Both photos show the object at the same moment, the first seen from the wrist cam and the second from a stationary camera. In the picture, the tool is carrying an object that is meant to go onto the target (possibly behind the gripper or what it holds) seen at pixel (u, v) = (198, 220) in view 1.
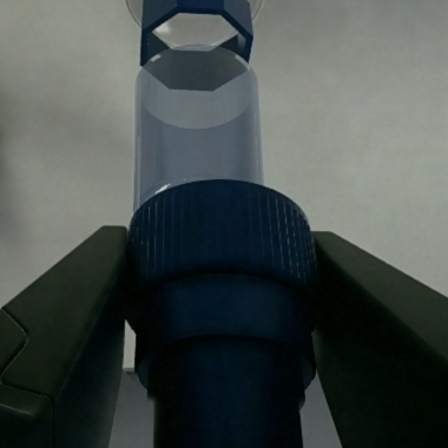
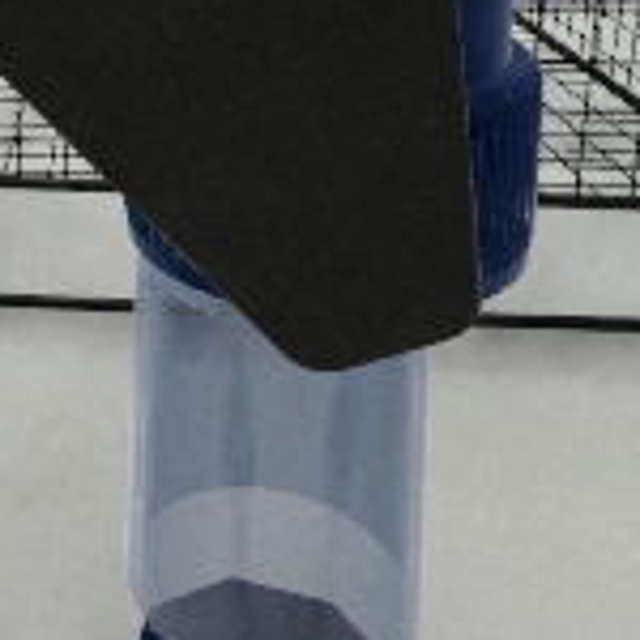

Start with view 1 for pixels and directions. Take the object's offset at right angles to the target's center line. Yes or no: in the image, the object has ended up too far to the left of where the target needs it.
No
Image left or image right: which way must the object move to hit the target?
Image left
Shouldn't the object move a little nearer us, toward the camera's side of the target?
Yes
